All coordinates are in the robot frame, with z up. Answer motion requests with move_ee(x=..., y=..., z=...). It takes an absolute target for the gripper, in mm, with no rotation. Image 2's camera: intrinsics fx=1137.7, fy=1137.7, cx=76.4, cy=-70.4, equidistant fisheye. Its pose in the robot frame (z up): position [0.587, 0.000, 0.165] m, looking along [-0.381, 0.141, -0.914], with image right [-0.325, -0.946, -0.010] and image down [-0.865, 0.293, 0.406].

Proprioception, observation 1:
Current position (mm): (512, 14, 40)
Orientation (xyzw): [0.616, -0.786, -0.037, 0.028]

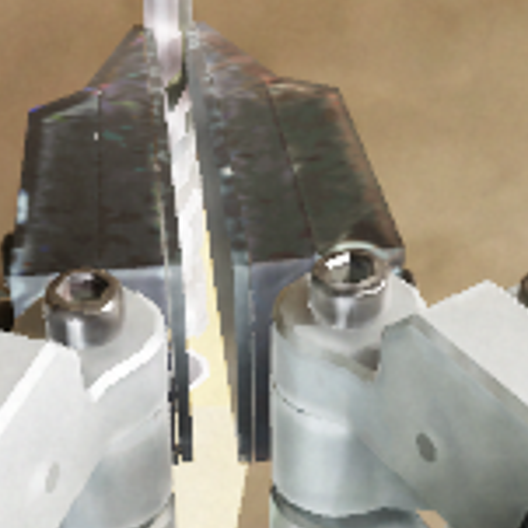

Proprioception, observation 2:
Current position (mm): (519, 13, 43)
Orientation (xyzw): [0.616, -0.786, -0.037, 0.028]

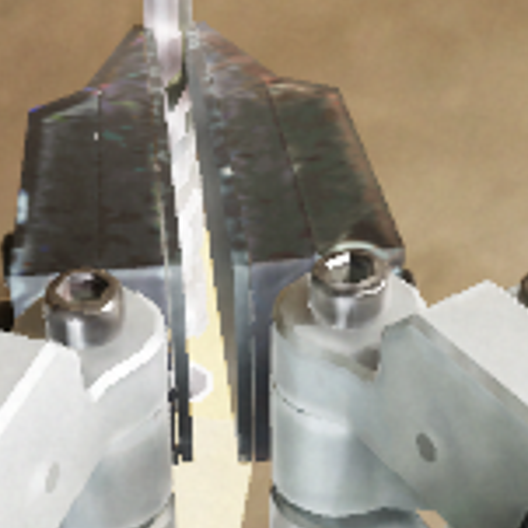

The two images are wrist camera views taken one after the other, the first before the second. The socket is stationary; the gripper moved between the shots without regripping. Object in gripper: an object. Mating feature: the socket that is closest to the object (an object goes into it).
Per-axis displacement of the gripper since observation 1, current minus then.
(7, -1, 3)
